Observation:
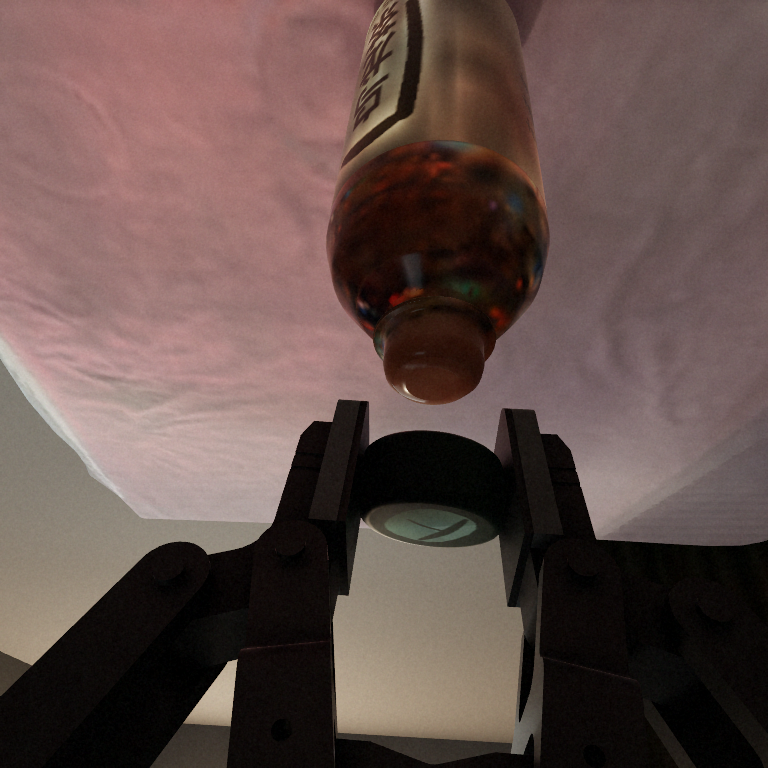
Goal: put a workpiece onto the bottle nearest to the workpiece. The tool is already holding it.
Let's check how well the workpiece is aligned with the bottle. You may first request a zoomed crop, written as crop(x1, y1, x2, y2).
crop(200, 280, 530, 610)
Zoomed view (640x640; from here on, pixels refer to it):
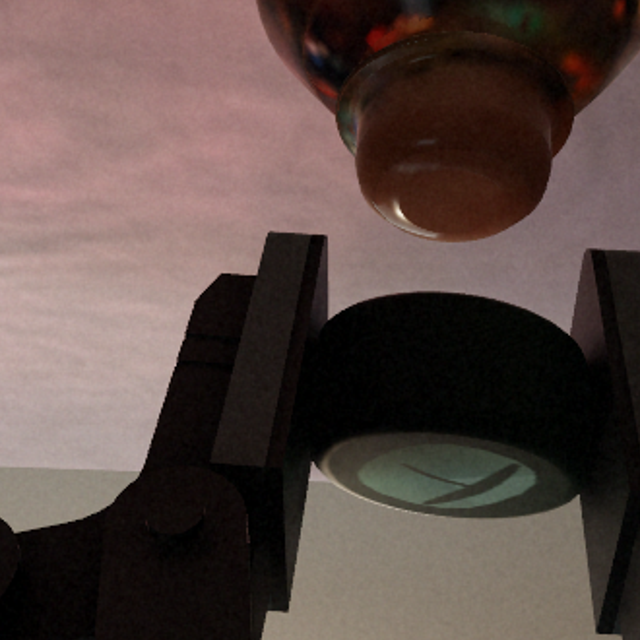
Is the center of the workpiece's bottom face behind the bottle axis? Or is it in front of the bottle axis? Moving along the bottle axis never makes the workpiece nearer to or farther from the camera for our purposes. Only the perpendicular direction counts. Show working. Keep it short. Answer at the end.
Leading end at (450, 347), bottle at (452, 203)
Gap along the axis ≈ 23.9 mm
Pushed straight on, it lands at (450, 184)
Its miss has a component of 19.3 px toward the viewer
Scale that way ≈ 4.73 px/mm
Offset = 19.3 / 4.73 = 4.1 mm
Final answer: in front
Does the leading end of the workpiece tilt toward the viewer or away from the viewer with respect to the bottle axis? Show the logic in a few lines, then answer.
If it were straight, the workpiece would be seen about 60° from end-on
It's seen about 64° from end-on
Its rear end leans 64 - 60 = 4° away from the viewer, so its leading end points toward the viewer
Final answer: toward
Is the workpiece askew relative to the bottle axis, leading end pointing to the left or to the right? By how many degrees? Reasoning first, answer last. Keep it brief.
Leading end at (450, 347)
10 mm back along its center line: (446, 429)
If it were straight, that would be at (449, 427)
The difference has a component of 3.4 px to the left
At about 9.12 px/mm, that's 3.4 / 9.12 = 0.4 mm
Its rear end leans asin(0.4 / 10) = 2° that way, so its leading end points to the right
Final answer: 2° right
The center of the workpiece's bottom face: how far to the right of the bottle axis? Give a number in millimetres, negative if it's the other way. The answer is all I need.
-0.3
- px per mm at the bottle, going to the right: 7.7
